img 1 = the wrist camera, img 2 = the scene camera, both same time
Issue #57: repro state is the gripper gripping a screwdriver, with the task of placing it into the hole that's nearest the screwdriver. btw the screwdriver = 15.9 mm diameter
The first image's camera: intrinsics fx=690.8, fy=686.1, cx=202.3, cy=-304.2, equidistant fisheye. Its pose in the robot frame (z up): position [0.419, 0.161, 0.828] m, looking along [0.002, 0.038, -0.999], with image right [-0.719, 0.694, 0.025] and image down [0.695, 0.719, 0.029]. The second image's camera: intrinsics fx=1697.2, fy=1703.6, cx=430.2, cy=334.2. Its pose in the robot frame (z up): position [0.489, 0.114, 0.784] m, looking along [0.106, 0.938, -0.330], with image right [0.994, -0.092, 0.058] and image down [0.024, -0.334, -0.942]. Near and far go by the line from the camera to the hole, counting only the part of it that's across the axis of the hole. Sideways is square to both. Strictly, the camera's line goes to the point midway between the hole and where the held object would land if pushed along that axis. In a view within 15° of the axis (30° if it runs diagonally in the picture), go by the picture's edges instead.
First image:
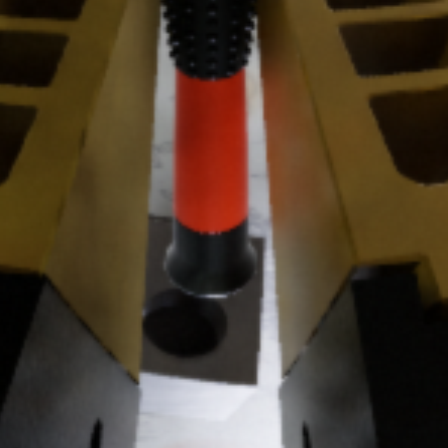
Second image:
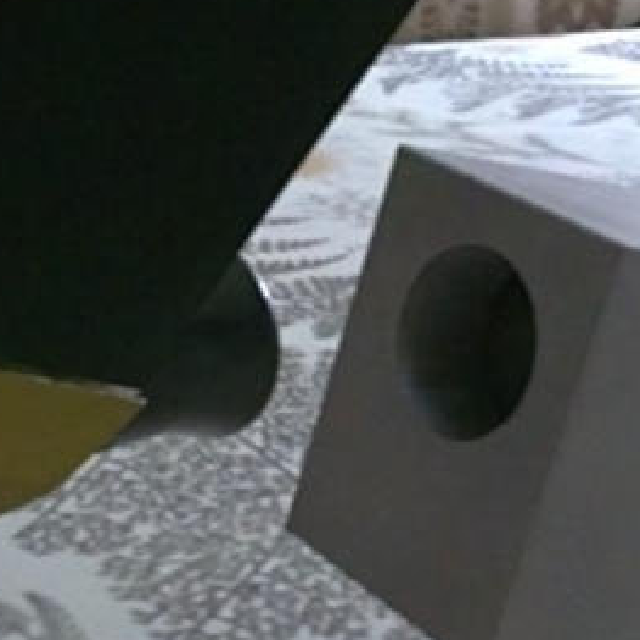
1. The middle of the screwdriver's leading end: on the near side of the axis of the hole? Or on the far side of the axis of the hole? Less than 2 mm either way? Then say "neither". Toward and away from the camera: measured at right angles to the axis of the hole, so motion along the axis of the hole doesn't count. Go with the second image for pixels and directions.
neither

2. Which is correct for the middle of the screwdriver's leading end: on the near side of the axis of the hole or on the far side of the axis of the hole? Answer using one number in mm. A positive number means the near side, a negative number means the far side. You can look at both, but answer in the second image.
0

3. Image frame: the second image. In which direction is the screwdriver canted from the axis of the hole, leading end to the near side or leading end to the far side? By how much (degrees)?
8° to the far side

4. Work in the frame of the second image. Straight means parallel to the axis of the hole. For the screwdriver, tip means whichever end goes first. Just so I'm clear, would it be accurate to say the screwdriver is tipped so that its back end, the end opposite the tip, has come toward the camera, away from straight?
Yes

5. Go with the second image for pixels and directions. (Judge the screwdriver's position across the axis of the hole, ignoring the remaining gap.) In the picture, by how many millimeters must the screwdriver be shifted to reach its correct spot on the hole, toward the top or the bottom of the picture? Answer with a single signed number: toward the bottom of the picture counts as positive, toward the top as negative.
-1 mm

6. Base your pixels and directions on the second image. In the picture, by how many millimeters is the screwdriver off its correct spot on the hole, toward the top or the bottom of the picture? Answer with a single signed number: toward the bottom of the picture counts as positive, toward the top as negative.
+1 mm

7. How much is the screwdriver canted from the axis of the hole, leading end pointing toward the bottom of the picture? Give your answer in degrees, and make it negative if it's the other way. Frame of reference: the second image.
-14

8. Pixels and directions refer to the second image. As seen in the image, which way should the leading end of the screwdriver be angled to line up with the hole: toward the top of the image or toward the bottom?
bottom
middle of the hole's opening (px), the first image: (184, 321)
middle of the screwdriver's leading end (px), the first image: (211, 267)
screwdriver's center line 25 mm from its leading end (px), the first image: (210, 175)
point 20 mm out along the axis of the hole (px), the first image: (202, 285)
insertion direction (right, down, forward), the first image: [-0.18, 0.95, 0.27]
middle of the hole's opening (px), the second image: (463, 342)
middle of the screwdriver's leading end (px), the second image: (214, 332)
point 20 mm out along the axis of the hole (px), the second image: (284, 328)
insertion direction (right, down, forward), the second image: [0.71, 0.06, 0.70]
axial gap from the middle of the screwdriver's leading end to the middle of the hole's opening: 26 mm
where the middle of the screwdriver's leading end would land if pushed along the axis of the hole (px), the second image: (458, 350)
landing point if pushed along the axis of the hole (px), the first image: (186, 318)

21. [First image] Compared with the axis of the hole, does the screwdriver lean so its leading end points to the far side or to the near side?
near side

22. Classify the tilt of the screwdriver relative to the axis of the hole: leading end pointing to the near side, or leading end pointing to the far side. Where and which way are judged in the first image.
near side
